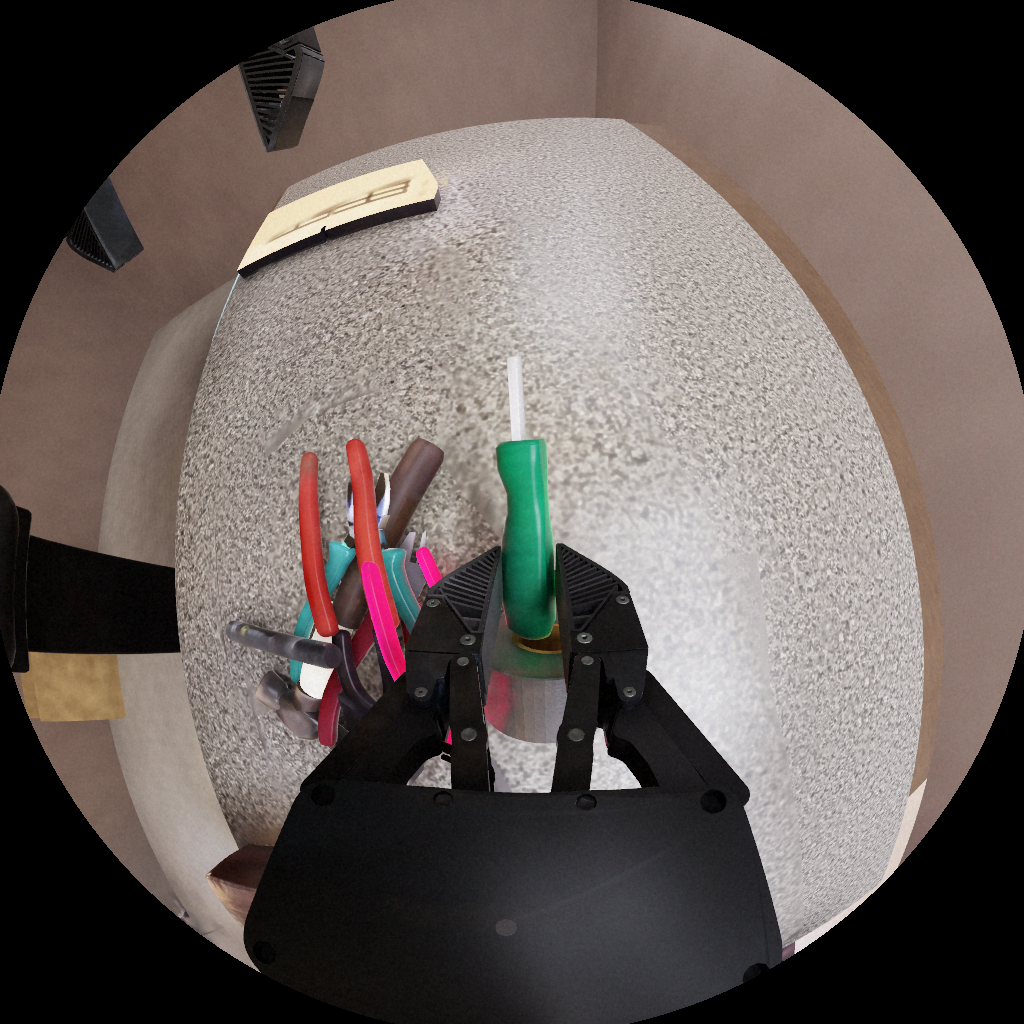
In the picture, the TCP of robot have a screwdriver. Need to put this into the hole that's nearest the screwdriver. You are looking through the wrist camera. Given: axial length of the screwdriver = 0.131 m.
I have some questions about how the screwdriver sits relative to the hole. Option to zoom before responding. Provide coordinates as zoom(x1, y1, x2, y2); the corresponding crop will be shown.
zoom(460, 440, 690, 670)
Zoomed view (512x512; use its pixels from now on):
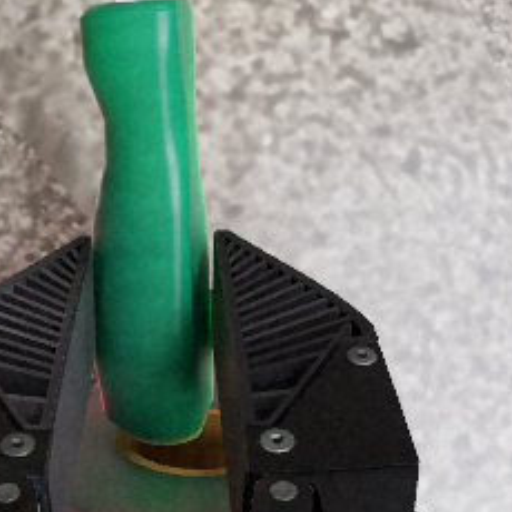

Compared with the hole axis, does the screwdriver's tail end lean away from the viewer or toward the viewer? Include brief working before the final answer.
If it were straight, the screwdriver would be seen about 61° from end-on
It's seen about 58° from end-on
Its tail end leans 61 - 58 = 3° toward the viewer, so its leading end points away from the viewer
So: Toward

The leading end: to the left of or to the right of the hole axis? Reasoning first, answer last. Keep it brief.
Leading end at (164, 432), hole at (193, 439)
Gap along the axis ≈ 2.1 mm
Pushed straight in, it lands at (164, 440)
Its miss has a component of 29.0 px to the left
Scale that way ≈ 4.43 px/mm
Offset = 29.0 / 4.43 = 6.5 mm
So: Left

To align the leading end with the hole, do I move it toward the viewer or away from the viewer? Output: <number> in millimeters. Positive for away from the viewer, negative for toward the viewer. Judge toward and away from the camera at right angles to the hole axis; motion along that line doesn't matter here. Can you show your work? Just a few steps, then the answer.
Leading end at (164, 432), hole at (193, 439)
Gap along the axis ≈ 2.1 mm
Pushed straight in, it lands at (164, 440)
Its miss has a component of 0.5 px away from the viewer
Scale that way ≈ 2.12 px/mm
Offset = 0.5 / 2.12 = 0.2 mm
So: -0.2

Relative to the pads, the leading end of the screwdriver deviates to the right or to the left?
Right

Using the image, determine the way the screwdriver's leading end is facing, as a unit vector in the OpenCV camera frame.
[0.07, 0.97, 0.22]
